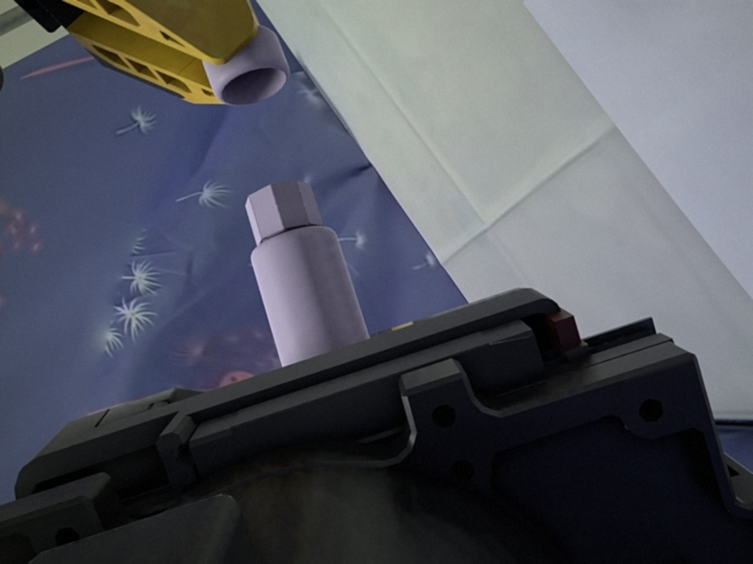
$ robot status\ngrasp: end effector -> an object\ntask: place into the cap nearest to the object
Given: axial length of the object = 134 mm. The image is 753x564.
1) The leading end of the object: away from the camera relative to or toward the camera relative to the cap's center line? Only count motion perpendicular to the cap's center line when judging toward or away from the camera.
toward
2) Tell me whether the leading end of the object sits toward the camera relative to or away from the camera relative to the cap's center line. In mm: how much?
toward, 11.8 mm
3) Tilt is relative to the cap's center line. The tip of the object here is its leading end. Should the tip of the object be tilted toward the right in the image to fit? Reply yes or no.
no
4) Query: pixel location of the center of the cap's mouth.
[254, 86]
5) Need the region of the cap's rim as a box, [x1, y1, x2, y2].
[221, 67, 285, 105]
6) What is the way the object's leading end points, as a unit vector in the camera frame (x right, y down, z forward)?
[-0.30, -0.93, 0.19]
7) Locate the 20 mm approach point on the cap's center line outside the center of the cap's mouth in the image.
[278, 152]
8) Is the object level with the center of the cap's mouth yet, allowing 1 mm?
no
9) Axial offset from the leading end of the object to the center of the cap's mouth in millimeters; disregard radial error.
35.0 mm
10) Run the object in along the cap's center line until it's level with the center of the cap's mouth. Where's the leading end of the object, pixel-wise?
[231, 71]
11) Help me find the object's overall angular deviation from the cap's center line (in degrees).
4°
